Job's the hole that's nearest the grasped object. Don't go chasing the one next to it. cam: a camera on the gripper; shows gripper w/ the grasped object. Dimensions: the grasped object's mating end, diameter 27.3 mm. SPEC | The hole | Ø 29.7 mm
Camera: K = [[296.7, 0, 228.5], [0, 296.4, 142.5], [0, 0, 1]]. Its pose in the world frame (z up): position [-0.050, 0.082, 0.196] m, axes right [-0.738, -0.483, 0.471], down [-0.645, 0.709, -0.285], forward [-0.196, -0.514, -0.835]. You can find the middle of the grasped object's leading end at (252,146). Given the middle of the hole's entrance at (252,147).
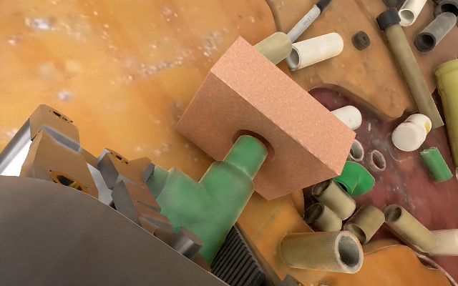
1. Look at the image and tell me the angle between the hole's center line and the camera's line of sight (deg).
57
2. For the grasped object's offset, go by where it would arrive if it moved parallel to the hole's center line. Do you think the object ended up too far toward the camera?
Yes
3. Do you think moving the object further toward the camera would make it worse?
Yes
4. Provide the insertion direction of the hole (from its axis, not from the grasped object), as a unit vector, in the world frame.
[0.00, -1.00, 0.00]
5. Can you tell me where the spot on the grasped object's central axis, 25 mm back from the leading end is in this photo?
(232,178)
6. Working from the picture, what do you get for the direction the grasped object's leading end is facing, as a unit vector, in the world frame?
[-0.01, -1.00, 0.01]
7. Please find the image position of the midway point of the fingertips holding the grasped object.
(181,206)
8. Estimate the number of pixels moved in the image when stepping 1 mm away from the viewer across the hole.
0.9
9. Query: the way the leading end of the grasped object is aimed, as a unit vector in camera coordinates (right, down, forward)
[0.49, -0.70, 0.51]
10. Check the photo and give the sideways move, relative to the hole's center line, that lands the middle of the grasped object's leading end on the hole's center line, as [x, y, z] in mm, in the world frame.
[-1.8, 0.0, -4.9]
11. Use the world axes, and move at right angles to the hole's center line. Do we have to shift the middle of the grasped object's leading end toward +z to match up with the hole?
no
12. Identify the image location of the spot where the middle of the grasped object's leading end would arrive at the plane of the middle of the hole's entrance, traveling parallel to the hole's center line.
(255,142)
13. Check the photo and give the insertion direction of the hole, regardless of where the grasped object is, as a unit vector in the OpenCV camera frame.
[0.48, -0.71, 0.51]
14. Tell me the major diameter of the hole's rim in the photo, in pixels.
49
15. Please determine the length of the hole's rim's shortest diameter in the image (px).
26
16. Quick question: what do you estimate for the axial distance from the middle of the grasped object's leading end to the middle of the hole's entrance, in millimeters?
3.1
